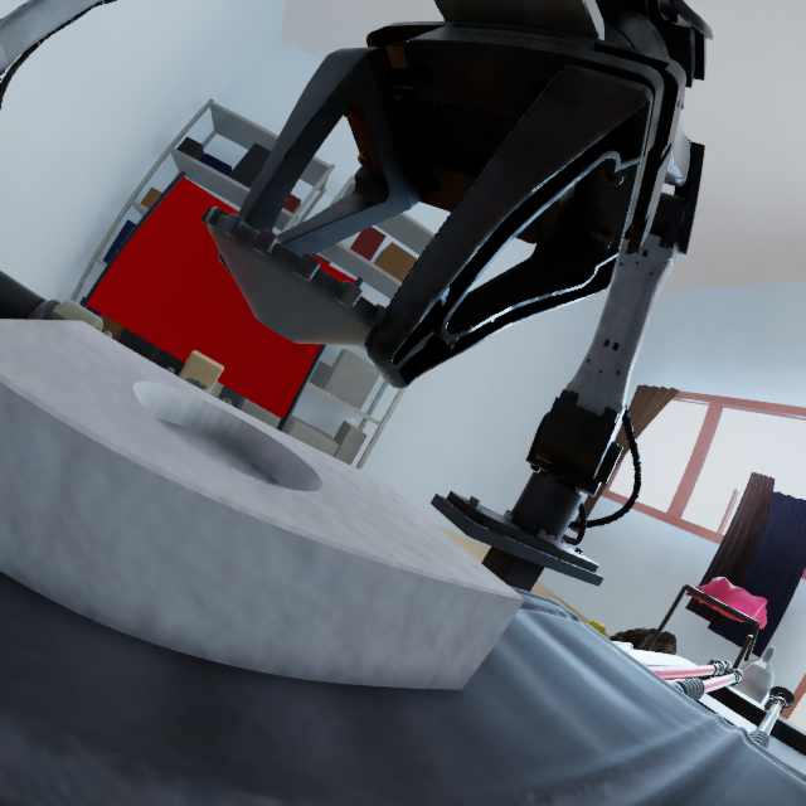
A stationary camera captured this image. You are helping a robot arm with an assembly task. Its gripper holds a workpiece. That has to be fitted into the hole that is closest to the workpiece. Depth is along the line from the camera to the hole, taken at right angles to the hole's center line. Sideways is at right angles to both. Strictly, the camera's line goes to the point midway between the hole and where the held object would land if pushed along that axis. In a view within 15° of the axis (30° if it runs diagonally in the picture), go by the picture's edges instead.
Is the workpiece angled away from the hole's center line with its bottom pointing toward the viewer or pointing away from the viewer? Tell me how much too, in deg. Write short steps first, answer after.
If it were straight, the workpiece would be seen about 94° from end-on
It's seen about 85° from end-on
Its top leans 94 - 85 = 9° toward the viewer, so its bottom points away from the viewer
Answer: Away, 9°

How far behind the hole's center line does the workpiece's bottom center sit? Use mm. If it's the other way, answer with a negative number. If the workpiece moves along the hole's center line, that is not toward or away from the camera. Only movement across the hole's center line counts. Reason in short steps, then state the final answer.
Bottom at [277, 330], hole at [229, 433]
Gap along the axis ≈ 24.7 mm
Pushed straight in, it lands at [223, 428]
Its miss has a component of 1.0 px away from the viewer
Scale that way ≈ 0.95 px/mm
Offset = 1.0 / 0.95 = 1.1 mm
Answer: +1.1
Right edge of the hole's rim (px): [321, 480]
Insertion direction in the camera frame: [-0.49, 0.87, -0.06]
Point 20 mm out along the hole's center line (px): [272, 352]
